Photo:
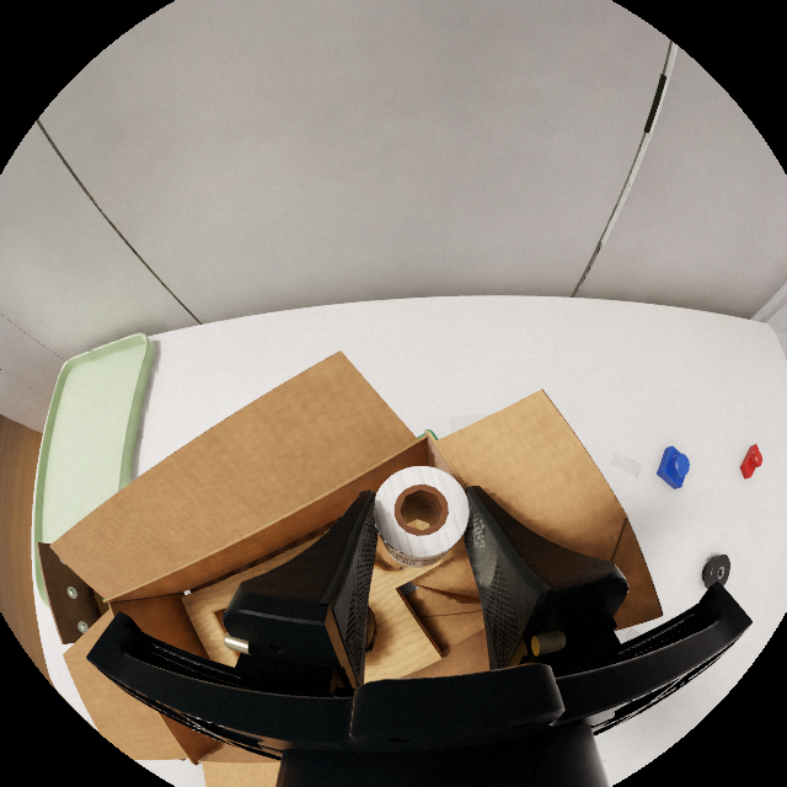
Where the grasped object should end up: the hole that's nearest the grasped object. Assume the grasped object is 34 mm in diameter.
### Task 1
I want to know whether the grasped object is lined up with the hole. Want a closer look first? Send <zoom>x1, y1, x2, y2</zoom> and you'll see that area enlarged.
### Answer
<zoom>350, 430, 560, 640</zoom>
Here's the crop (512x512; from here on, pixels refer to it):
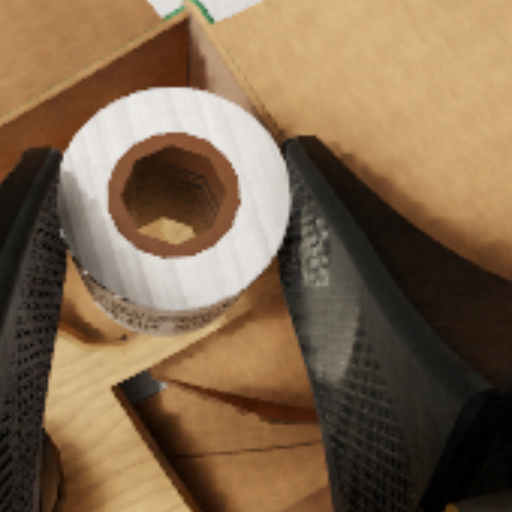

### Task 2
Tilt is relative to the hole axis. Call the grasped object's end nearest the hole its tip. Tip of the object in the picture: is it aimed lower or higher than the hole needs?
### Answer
lower

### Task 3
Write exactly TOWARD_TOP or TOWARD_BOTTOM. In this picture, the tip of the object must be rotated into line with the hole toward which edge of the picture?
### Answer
TOWARD_TOP
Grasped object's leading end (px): x=165, y=253

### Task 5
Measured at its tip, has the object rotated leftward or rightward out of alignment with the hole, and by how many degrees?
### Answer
Leftward, 3°

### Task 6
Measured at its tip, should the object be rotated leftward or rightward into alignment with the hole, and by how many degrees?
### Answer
Rightward, 3°

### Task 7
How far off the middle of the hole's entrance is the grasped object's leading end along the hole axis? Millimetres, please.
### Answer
Unclear when looking along the axis: about 32 to 53 mm. A side view would settle it.
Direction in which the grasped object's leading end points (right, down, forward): [0.05, 0.60, 0.80]
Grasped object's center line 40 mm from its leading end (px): x=172, y=204
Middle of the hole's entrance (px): x=105, y=277
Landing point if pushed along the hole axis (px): x=169, y=243

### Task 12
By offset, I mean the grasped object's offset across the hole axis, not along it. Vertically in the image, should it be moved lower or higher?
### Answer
Lower

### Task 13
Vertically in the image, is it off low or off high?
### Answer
High
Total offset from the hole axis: 18.1 mm
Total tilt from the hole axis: 15°
